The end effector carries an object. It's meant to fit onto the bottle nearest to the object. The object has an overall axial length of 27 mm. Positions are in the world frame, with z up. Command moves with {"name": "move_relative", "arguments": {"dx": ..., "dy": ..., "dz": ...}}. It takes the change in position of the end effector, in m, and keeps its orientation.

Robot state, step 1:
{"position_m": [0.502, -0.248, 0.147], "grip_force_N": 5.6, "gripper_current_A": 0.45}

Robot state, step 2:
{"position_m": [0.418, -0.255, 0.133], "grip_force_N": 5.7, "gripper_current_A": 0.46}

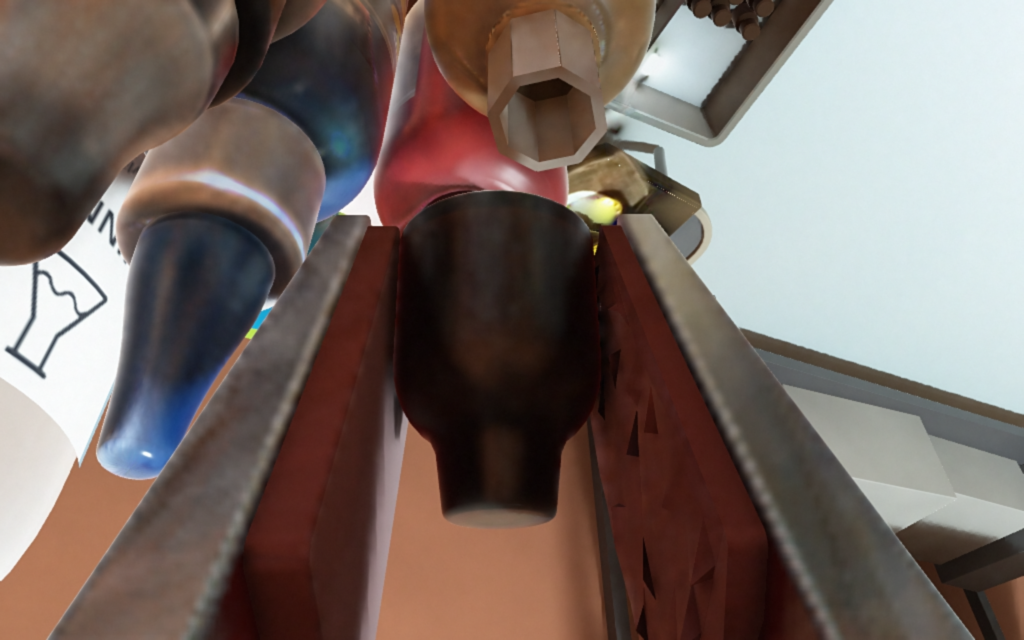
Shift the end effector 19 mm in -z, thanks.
{"name": "move_relative", "arguments": {"dx": 0.000, "dy": 0.000, "dz": -0.019}}
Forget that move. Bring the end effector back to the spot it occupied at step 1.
{"name": "move_relative", "arguments": {"dx": 0.084, "dy": 0.007, "dz": 0.014}}
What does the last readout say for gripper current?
0.46 A
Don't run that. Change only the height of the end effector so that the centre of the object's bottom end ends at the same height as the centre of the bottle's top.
{"name": "move_relative", "arguments": {"dx": 0.000, "dy": 0.000, "dz": -0.023}}
